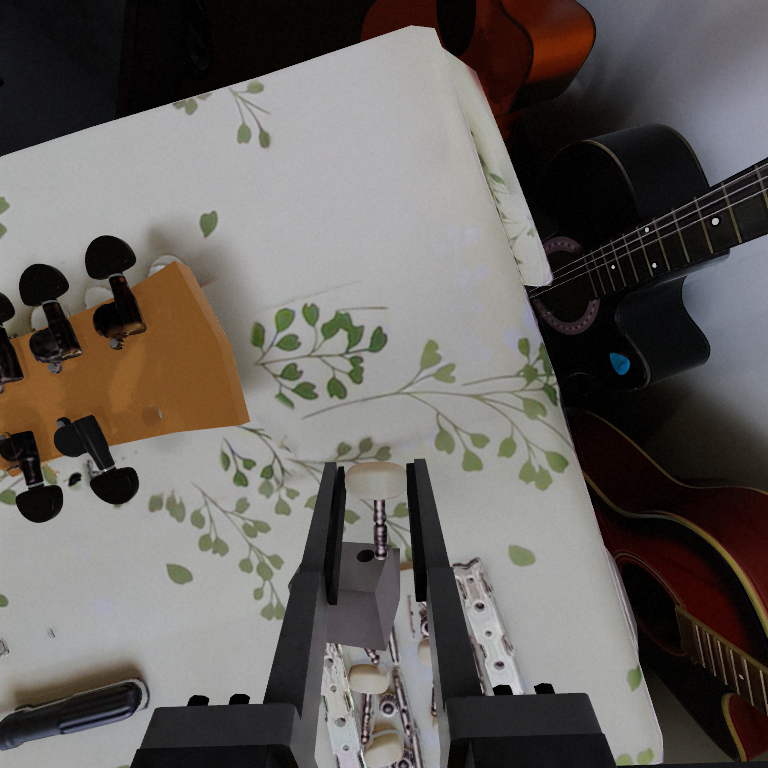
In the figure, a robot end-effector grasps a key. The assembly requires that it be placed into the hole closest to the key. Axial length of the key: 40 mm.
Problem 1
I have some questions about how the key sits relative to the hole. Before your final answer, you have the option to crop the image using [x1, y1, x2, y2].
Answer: [320, 460, 450, 590]
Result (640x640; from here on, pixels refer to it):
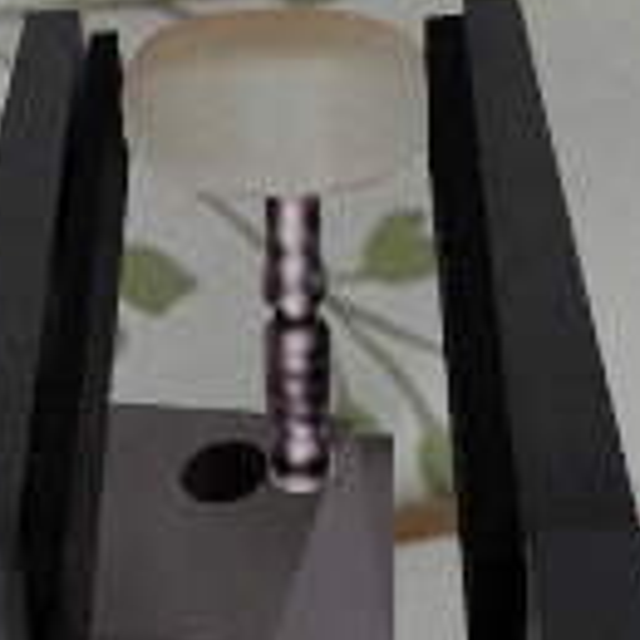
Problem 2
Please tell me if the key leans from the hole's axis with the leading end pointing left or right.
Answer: left
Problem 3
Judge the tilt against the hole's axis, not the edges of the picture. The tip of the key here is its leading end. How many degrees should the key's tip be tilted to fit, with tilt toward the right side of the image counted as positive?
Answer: 7°
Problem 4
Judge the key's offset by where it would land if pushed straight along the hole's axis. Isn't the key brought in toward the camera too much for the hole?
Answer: Yes
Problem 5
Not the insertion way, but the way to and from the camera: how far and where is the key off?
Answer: 6 mm too close to the camera
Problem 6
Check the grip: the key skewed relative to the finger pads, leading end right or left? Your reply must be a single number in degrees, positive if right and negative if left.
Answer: 0
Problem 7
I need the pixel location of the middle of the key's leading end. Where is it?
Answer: x=301, y=471
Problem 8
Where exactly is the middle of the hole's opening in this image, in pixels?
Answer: x=224, y=471
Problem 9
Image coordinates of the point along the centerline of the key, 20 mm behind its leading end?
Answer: x=292, y=248
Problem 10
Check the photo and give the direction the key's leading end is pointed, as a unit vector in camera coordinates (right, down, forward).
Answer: [0.04, 0.97, 0.25]
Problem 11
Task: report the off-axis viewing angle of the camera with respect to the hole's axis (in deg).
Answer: 50
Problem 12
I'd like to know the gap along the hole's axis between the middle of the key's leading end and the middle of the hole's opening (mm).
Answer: 4
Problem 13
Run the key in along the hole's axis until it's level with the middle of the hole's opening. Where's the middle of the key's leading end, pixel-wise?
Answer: x=308, y=508
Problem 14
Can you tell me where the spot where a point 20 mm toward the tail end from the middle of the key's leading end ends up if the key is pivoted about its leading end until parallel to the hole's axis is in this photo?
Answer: x=264, y=261
